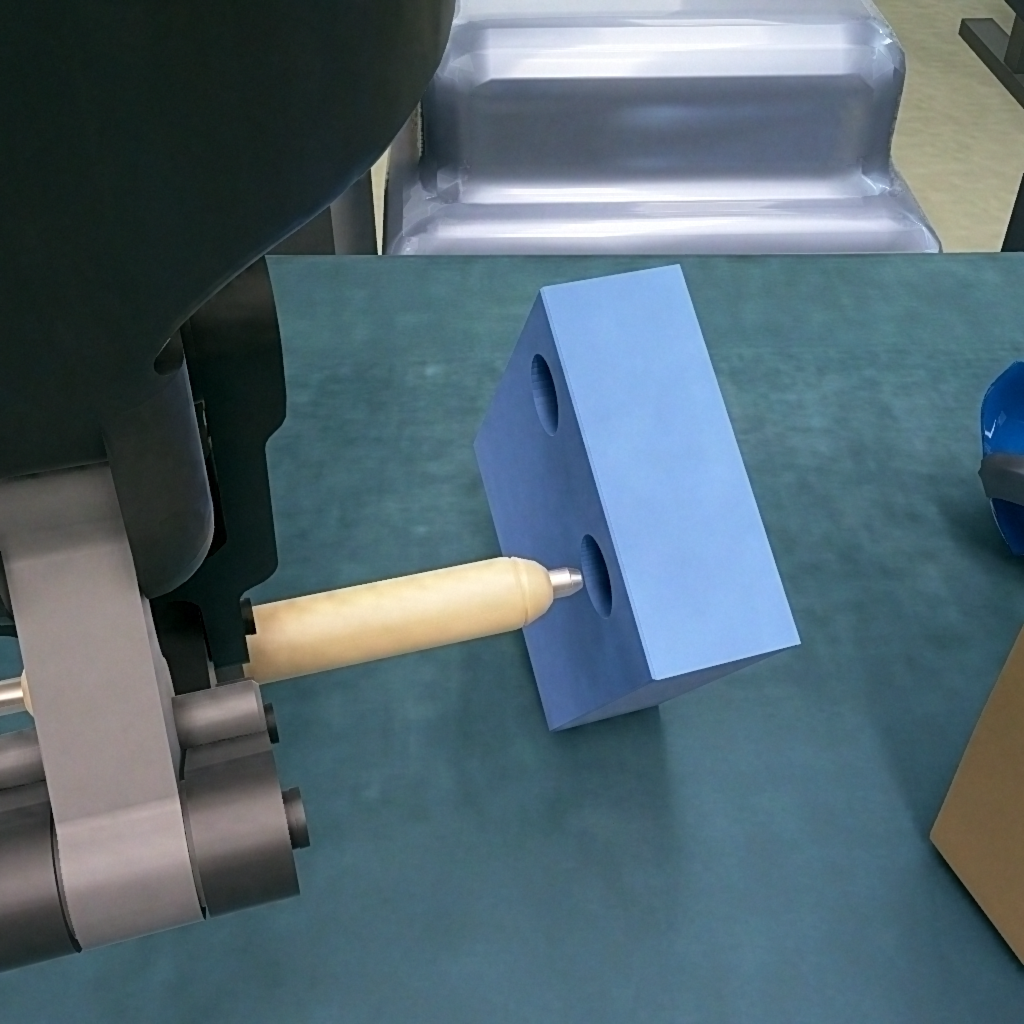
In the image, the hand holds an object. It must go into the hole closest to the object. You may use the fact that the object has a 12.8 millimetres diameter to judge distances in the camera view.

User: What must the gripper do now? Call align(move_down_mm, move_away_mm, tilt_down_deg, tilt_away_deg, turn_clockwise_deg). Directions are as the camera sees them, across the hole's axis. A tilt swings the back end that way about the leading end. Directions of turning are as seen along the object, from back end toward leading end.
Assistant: align(0.3, 0.5, 1, 1, 0)
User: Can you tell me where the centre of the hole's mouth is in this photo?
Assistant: [596, 576]
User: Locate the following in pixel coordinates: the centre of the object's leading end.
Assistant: [581, 578]
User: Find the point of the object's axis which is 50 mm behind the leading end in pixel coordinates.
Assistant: [296, 637]
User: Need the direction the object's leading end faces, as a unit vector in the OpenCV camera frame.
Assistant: [0.95, -0.18, 0.24]
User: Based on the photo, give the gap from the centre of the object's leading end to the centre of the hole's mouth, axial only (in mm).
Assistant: 2.9 mm
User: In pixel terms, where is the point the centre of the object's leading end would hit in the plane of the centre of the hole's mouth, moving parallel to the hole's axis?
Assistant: [596, 574]
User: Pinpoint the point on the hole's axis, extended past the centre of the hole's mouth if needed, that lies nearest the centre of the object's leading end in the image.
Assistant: [580, 580]
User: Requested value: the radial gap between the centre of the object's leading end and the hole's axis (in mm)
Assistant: 0.5 mm
